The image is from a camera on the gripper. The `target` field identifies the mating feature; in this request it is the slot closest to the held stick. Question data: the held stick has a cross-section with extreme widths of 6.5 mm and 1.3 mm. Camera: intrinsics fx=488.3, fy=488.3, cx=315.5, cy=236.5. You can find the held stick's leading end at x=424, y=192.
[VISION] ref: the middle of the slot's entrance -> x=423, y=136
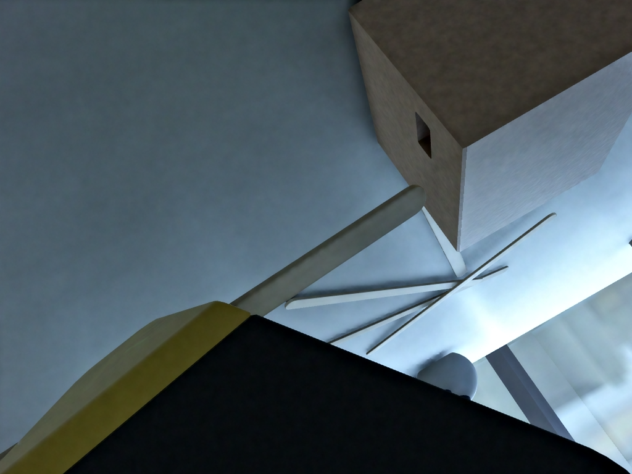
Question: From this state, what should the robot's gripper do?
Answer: Tilt the held stick's rear end 3° up in the image and 11° farther from the camera, pivoting on its leading end. Roll it 21° clockwise, as seen from its rear end. Move the held stick 0.90 cm up in the image and 0.73 cm closer to the camera. Then slide it straight in.

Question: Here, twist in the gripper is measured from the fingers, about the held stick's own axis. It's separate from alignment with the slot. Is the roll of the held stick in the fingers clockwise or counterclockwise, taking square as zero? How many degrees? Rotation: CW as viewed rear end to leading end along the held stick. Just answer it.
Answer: 10° counterclockwise
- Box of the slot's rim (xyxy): [414, 110, 431, 160]
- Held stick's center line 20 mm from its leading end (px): x=339, y=248
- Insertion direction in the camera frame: [0.87, -0.50, -0.02]
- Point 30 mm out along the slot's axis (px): x=276, y=221
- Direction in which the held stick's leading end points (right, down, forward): [0.82, -0.54, 0.18]
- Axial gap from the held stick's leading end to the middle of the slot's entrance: 0.32 cm
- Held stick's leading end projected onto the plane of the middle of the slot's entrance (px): x=438, y=184
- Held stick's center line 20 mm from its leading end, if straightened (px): x=334, y=244
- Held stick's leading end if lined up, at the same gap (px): x=407, y=145
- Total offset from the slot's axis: 1.16 cm
